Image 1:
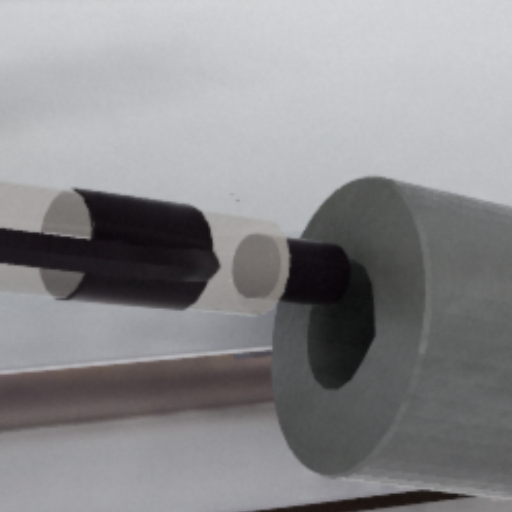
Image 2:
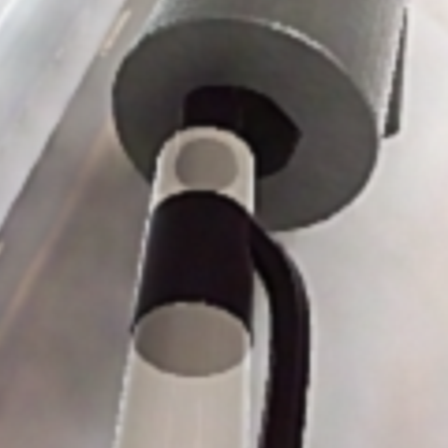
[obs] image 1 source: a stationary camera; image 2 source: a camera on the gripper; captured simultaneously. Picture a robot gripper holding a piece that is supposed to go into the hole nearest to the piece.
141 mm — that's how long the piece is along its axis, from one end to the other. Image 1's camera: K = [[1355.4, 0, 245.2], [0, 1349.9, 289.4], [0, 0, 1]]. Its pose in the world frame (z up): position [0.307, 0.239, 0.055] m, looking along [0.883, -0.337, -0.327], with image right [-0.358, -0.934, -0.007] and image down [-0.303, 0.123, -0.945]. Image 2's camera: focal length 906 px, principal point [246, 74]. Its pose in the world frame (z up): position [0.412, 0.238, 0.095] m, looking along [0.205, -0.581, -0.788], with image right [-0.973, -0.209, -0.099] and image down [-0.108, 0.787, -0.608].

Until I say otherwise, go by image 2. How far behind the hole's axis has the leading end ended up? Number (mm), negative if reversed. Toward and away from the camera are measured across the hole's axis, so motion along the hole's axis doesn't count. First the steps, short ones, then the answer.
Image 2: leading end at [211, 107], hole at [240, 134]
Image 1: leading end at [331, 275], hole at [341, 324]
Let g be the gap along the axis, d the offset away from image 2's camera, and s the offset to the right in image 2
s ≈ -4.5 mm
In image 2 it looks -1.7 mm out along the axis: 0.67 g + 0.75 d + 0.02 s = -1.7
In image 1 it looks -5.3 mm across the axis (down is positive): 0.83 d + 0.56 s = -5.3
Solving: g = 1.3 mm, d = -3.3 mm
Answer: -3.3
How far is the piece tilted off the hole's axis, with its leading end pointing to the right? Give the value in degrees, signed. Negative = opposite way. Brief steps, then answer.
Leading end at [211, 107]
30 mm back along its center line: [193, 307]
If it were straight, that would be at [128, 299]
The difference has a component of 62.6 px to the right
At about 10.67 px/mm, that's 62.6 / 10.67 = 5.9 mm
Its tail end leans asin(5.9 / 30) = 11° that way, so its leading end points to the left
Answer: -11
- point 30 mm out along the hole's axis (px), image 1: [86, 280]
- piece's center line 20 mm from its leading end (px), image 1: [182, 257]
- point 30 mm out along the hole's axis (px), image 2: [168, 326]
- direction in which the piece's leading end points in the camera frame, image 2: [0.03, -0.59, 0.80]
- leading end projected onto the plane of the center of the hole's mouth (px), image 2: [214, 101]
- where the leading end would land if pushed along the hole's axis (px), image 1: [341, 277]
